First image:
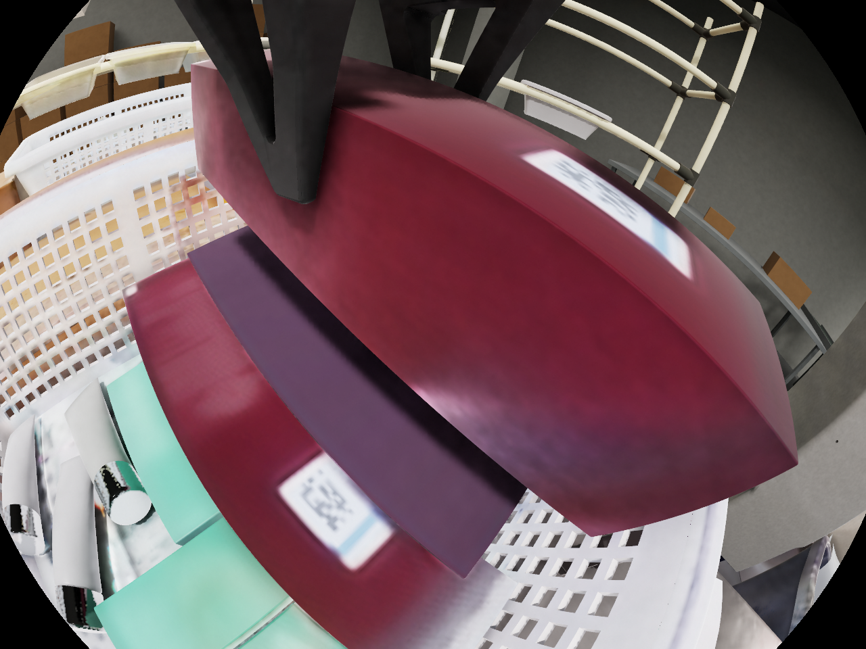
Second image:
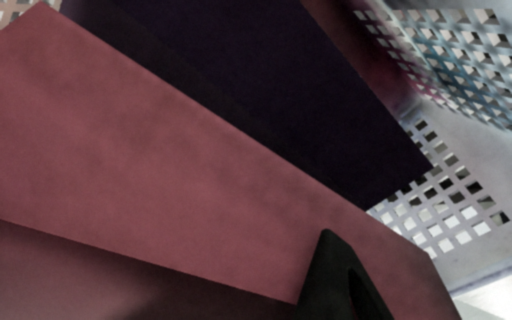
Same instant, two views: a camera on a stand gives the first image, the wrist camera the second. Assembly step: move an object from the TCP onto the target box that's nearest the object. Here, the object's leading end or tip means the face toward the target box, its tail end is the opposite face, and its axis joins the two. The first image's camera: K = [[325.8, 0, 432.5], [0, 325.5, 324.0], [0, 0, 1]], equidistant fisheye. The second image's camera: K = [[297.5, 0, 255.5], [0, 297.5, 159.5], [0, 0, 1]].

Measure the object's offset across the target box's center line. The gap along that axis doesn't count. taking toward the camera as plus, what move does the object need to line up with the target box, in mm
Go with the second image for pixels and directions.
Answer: -1 mm
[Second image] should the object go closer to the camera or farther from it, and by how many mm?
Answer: farther from the camera, 1 mm
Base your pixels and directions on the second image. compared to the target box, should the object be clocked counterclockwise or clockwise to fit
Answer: clockwise
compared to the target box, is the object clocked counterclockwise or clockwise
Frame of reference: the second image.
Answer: counterclockwise
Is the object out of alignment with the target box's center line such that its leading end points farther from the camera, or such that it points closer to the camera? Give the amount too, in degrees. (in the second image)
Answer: 6.4 deg closer
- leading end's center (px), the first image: (367, 247)
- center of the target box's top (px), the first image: (311, 337)
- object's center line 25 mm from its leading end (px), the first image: (378, 184)
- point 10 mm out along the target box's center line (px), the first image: (311, 321)
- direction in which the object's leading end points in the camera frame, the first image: [-0.26, 0.61, 0.75]
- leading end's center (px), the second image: (278, 211)
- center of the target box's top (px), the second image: (236, 155)
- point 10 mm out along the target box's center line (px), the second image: (236, 166)
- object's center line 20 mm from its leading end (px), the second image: (283, 250)
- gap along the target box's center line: 48 mm
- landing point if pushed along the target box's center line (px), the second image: (268, 150)
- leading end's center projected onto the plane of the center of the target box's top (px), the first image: (355, 339)
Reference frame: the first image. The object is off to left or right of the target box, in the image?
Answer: Right
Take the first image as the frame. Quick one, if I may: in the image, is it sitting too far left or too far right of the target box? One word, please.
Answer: right
